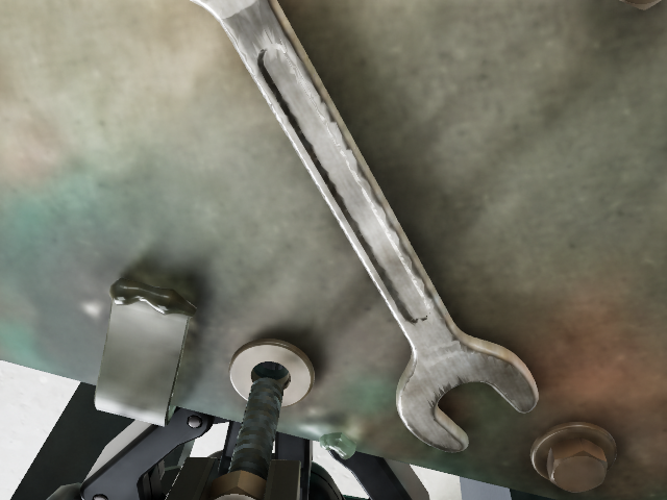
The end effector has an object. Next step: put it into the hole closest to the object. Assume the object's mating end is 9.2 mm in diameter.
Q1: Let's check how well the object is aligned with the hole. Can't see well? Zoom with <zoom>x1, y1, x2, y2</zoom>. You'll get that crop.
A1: <zoom>160, 310, 350, 500</zoom>
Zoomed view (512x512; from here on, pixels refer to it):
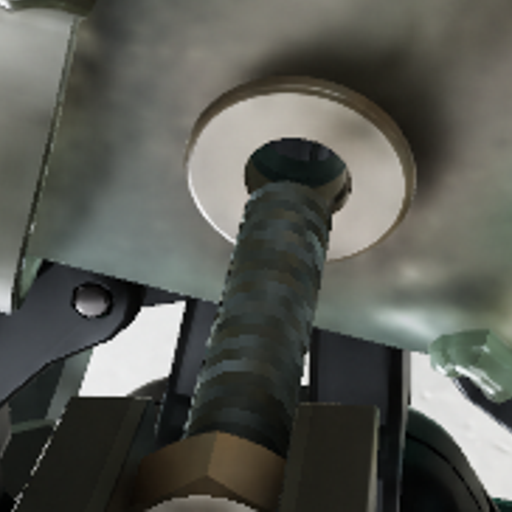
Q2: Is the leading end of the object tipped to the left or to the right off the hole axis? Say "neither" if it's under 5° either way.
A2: neither
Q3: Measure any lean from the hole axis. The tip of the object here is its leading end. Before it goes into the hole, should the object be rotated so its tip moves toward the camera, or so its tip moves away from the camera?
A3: It should be rotated so its tip moves toward the camera.
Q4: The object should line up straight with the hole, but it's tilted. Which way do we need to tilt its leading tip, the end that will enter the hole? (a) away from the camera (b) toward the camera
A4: b
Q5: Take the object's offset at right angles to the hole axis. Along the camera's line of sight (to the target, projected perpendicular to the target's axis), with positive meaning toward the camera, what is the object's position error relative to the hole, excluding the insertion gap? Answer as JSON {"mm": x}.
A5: {"mm": -2}
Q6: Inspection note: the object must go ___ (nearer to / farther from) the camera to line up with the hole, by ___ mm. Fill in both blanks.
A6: Nearer to, 2 mm
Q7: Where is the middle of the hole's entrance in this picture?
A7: [297, 180]
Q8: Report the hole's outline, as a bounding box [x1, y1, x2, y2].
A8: [244, 137, 351, 222]
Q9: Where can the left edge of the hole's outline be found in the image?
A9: [244, 168]
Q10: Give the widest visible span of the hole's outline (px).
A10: 110 px
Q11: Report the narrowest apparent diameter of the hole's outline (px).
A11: 84 px
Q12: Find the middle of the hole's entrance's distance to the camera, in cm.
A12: 19.3 cm
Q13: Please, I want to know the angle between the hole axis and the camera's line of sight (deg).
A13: 41°
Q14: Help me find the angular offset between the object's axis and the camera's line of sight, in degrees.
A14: 36°
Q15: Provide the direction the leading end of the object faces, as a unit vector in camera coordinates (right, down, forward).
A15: [0.05, -0.40, 0.91]
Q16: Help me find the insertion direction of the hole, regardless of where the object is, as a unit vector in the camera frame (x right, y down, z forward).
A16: [0.07, -0.48, 0.87]
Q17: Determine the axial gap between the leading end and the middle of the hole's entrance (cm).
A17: 0.3 cm
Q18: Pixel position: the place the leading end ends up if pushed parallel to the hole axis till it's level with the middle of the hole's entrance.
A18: [293, 193]
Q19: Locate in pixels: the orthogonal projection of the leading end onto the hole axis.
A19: [293, 201]
